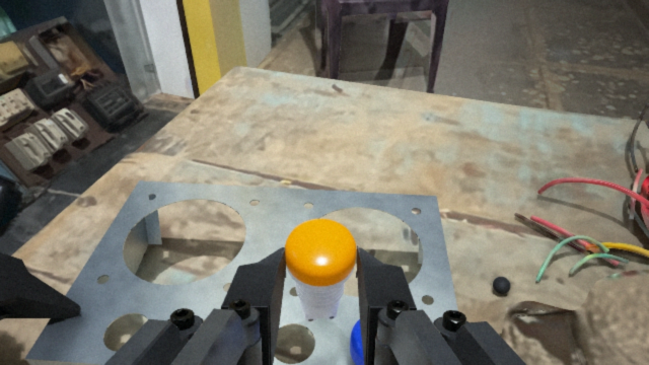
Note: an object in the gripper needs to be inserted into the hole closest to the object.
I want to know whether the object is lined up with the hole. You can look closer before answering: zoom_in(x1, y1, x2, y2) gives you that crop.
zoom_in(220, 155, 430, 365)
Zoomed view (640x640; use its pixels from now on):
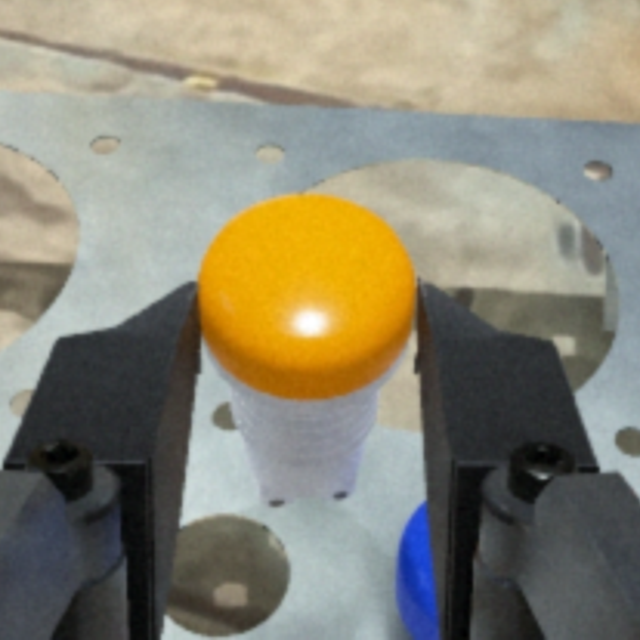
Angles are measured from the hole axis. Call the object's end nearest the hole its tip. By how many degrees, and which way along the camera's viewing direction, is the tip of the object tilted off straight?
6.1° away from the camera
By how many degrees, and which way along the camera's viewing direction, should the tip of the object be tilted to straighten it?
6.1° toward the camera
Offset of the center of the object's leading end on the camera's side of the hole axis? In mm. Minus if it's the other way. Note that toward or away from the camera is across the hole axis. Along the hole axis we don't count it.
-1.2
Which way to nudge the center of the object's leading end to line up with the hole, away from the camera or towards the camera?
Towards
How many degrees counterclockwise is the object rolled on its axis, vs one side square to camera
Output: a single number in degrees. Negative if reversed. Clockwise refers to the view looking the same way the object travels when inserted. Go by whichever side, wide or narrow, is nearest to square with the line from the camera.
+8.6
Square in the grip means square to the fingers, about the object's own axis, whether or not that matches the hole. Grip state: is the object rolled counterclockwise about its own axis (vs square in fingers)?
Yes
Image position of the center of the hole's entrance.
(221, 573)
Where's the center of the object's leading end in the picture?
(302, 473)
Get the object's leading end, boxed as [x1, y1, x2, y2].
[252, 434, 355, 514]
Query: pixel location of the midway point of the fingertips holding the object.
(306, 291)
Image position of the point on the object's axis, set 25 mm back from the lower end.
(304, 378)
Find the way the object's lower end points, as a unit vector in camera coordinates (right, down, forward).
[-0.02, 0.71, 0.70]
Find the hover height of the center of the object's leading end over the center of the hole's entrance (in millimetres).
23.0
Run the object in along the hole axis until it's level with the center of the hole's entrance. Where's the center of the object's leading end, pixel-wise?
(303, 562)
